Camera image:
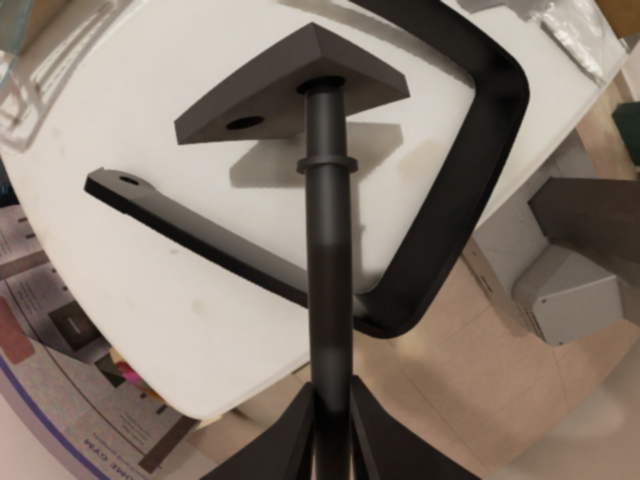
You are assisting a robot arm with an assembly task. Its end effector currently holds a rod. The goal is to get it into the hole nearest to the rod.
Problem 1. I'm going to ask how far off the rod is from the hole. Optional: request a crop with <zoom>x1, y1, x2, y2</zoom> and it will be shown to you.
<zoom>230, 40, 410, 220</zoom>
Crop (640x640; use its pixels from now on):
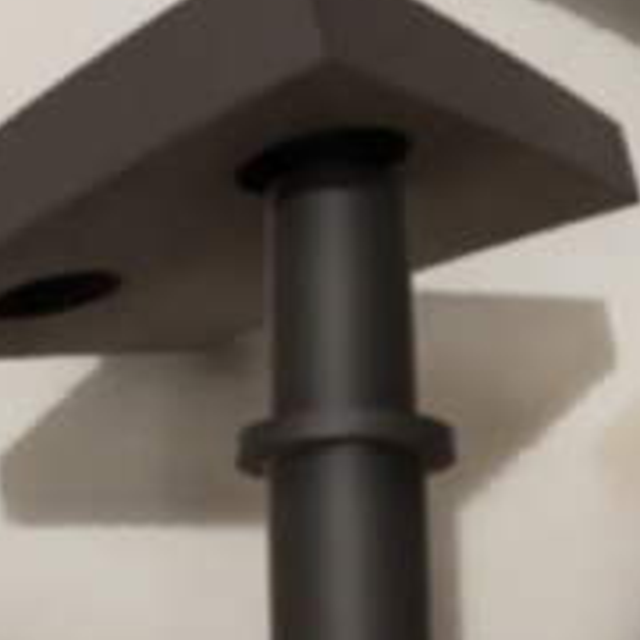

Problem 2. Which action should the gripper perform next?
Swing the rod's tail end 10 degrees right and 11 degrees to the far side, pivoting on its leading end. Then push it straight in.
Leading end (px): [337, 195]
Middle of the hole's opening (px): [323, 162]
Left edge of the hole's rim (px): [235, 183]
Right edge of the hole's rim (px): [412, 143]
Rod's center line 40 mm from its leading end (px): [348, 569]
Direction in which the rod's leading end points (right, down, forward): [-0.03, -1.00, -0.01]
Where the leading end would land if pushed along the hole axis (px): [328, 159]
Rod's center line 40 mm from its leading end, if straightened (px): [420, 563]
